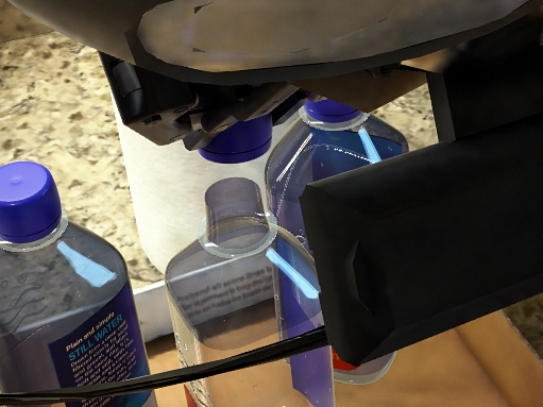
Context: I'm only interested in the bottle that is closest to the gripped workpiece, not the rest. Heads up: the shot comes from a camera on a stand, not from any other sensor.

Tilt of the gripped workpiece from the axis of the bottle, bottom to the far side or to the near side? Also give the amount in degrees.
Near side, 11°

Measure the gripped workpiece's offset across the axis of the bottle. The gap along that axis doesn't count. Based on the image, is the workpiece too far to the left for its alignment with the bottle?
No
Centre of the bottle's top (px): (232, 195)
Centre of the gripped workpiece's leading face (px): (234, 146)
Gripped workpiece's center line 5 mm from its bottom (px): (233, 135)
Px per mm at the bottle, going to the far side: 1.6
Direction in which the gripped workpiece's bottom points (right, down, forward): [0.07, 0.85, 0.53]
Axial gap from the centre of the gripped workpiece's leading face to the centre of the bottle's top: 24.7 mm
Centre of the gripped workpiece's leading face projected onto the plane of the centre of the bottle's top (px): (241, 195)
